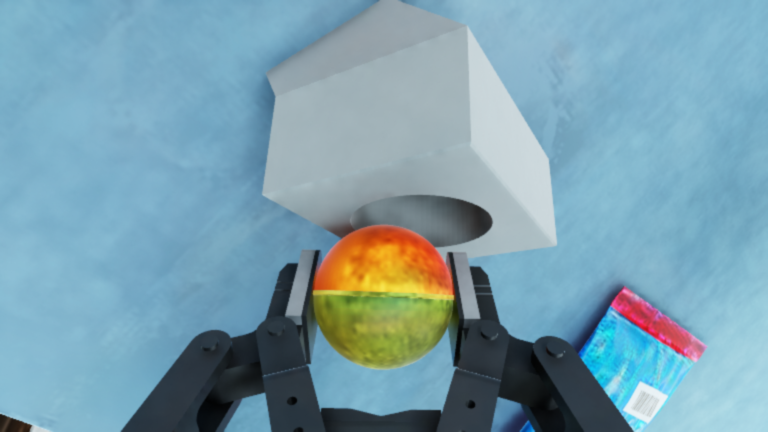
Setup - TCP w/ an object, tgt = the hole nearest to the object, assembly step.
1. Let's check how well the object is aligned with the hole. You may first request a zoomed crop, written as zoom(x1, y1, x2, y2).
zoom(160, 2, 590, 432)
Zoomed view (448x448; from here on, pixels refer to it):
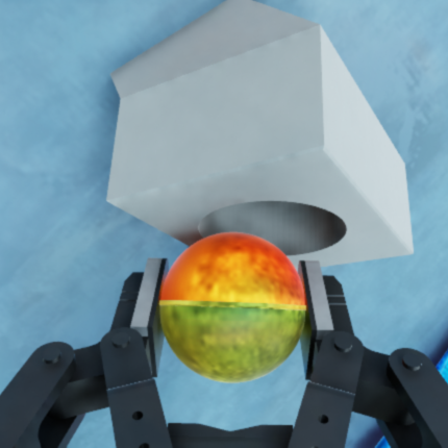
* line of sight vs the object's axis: 82 deg

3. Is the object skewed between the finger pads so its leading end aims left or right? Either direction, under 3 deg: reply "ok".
ok
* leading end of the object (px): (235, 233)
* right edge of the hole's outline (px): (345, 233)

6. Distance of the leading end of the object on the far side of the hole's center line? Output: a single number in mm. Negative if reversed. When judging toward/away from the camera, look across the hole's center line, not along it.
-3

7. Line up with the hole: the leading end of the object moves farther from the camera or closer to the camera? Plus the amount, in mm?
3 mm farther
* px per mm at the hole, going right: 2.9
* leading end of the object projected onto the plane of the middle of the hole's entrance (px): (235, 227)
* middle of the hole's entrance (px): (271, 232)
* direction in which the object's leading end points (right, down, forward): [0.04, -0.99, 0.16]

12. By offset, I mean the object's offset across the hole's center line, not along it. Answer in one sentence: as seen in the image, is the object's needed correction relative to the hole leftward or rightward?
Its needed correction is rightward.
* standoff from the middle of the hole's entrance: 2 mm
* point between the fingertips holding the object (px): (233, 286)

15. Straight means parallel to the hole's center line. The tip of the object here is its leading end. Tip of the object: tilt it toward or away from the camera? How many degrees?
Away, 13°
